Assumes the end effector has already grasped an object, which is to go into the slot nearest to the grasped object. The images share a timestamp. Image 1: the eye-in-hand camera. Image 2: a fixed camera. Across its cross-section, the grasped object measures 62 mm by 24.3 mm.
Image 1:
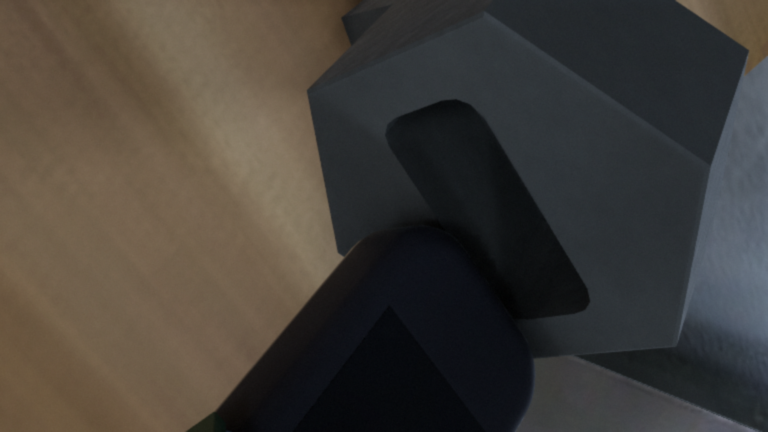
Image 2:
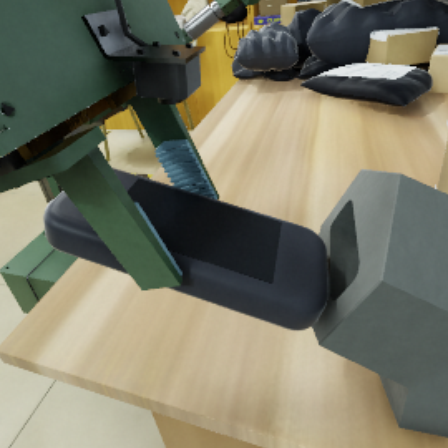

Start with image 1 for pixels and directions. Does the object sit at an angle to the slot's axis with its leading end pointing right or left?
right
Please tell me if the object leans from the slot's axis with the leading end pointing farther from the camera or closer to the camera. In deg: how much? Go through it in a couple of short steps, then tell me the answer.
If it were straight, the object would be seen about 50° from end-on
It's seen about 58° from end-on
Its rear end leans 58 - 50 = 8° farther from the camera, so its leading end points closer to the camera
Answer: closer, 8 degrees
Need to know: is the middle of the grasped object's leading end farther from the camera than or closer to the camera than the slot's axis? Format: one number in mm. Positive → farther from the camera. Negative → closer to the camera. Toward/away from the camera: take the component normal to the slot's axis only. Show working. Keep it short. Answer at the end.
Image 1: leading end at (470, 290), slot at (489, 218)
Image 2: leading end at (323, 281), slot at (342, 245)
Let g be the gap along the axis, d the offset away from image 1's camera, and s the offset to the right in image 1
s ≈ 5.0 mm
In image 1 it looks 18.7 mm out along the axis: 0.71 g + 0.7 d - 0.01 s = 18.7
In image 2 it looks 22.9 mm across the axis (down is positive): 1.0 d = 22.9
Solving: g = 3.8 mm, d = 22.9 mm
Answer: 22.9
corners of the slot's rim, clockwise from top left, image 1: (375, 125), (467, 90), (600, 310), (506, 322)
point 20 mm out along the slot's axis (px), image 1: (457, 272)
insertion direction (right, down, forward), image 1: [0.45, -0.61, 0.65]
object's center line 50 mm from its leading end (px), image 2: (238, 253)
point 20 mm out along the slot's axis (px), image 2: (310, 230)
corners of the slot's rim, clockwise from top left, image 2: (351, 195), (360, 273), (330, 306), (329, 225)
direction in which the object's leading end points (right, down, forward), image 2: [0.95, 0.28, -0.11]
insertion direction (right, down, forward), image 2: [0.91, 0.41, -0.05]
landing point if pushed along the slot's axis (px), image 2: (329, 284)
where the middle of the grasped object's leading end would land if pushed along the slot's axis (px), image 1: (475, 280)
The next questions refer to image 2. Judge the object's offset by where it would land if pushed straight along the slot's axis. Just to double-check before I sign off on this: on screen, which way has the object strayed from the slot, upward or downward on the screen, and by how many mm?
Downward, 23.2 mm
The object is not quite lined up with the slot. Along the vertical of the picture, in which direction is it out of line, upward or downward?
Downward
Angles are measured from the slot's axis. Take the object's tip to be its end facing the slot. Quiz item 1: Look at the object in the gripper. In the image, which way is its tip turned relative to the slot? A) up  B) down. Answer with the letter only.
A
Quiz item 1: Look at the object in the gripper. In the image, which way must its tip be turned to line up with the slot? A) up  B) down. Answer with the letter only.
B
